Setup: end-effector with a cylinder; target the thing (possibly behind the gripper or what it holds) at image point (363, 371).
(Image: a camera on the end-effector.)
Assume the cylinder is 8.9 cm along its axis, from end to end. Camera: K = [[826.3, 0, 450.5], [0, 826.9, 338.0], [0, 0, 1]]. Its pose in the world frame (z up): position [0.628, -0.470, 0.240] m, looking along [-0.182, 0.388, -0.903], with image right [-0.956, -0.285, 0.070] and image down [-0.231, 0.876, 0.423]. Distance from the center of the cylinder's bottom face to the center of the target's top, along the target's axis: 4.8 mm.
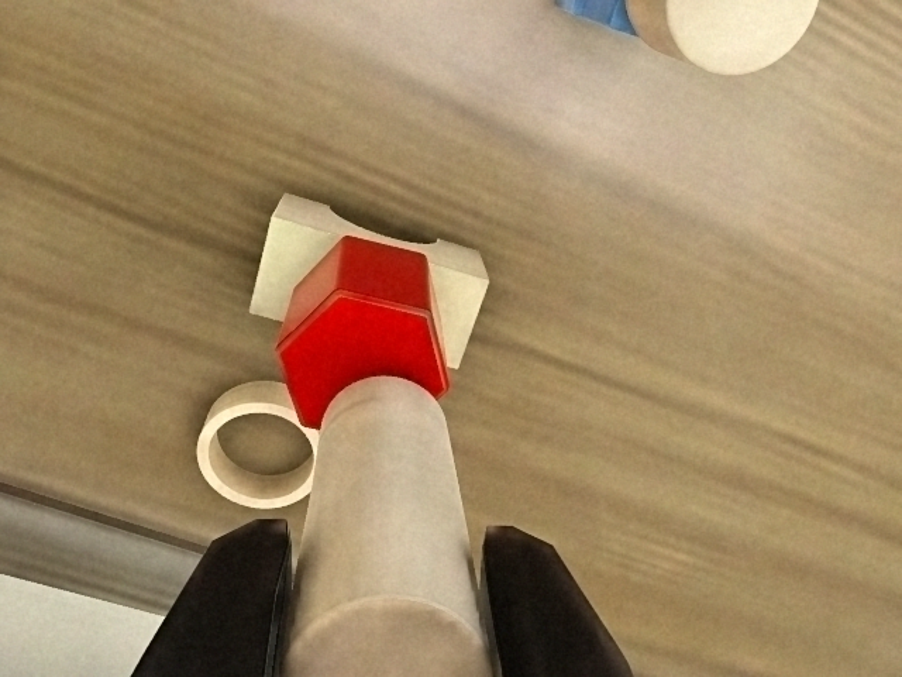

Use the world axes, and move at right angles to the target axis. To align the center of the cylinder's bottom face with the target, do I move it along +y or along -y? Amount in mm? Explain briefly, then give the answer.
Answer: Move right ≈ -5.3 mm, along [-0.97, -0.22, 0.00]
Move farther from the camera ≈ -13.6 mm, along [-0.22, 0.97, 0.00]
y: -5.3 × -0.22 + -13.6 × 0.97 = -12.0 mm
So: -y, 12.0 mm

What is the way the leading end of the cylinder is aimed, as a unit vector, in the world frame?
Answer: [-0.04, 0.14, -0.99]

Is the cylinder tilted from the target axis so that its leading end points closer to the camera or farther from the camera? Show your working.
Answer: If it were straight, the cylinder would be seen about 32° from end-on
It's seen about 23° from end-on
Its back end leans 32 - 23 = 9° closer to the camera, so its leading end points farther from the camera
So: Farther

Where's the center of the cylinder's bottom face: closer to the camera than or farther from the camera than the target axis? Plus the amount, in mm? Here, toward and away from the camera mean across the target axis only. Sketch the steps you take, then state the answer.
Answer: Leading end at [384, 433], target at [363, 371]
Gap along the axis ≈ 4.8 mm
Pushed straight on, it lands at [384, 422]
Its miss has a component of 50.1 px farther from the camera
Scale that way ≈ 3.69 px/mm
Offset = 50.1 / 3.69 = 13.6 mm
So: Farther, 13.6 mm

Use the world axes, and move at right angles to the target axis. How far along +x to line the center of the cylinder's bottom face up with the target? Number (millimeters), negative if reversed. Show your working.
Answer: Move right ≈ -5.3 mm, along [-0.97, -0.22, 0.00]
Move farther from the camera ≈ -13.6 mm, along [-0.22, 0.97, 0.00]
x: -5.3 × -0.97 + -13.6 × -0.22 = 8.1 mm
So: 8.1

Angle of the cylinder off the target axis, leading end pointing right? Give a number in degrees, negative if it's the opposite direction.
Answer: 0
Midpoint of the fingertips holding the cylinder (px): [385, 573]
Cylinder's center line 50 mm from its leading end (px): [382, 542]
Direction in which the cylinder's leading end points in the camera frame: [-0.07, -0.28, 0.96]
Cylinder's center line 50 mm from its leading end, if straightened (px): [383, 578]
